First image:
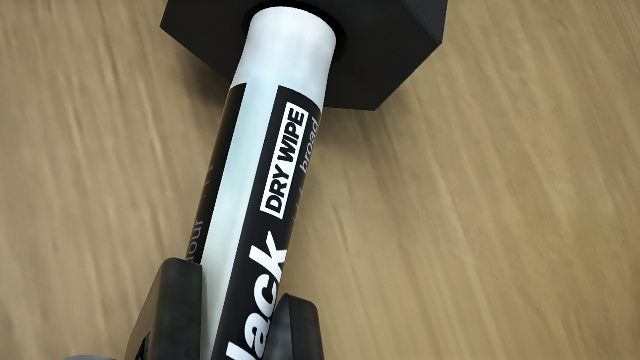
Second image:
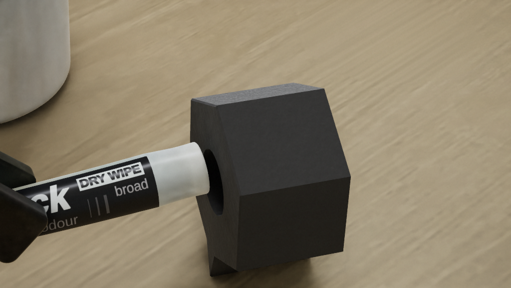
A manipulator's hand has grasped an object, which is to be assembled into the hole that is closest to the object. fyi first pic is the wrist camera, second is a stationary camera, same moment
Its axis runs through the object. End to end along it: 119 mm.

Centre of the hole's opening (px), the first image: (294,36)
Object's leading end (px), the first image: (293,31)
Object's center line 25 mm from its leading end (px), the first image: (267,136)
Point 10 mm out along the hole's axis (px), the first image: (285,72)
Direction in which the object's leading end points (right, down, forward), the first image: [0.20, -0.91, 0.37]
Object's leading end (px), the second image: (201,167)
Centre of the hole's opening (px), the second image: (212,183)
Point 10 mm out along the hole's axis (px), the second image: (184,188)
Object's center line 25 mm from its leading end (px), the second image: (130,185)
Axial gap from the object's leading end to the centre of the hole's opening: 0.37 cm
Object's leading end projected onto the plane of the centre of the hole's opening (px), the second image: (212,166)
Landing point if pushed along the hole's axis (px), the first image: (297,18)
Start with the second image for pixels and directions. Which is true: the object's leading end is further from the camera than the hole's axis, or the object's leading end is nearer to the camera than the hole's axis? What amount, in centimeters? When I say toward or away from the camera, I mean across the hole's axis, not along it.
0.27 cm nearer
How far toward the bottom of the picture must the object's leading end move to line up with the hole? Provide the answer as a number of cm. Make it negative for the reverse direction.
0.58
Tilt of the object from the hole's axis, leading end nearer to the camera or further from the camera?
Nearer
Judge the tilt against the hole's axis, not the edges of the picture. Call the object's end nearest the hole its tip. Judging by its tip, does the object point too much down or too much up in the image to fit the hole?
up
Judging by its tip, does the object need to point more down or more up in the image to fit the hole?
down
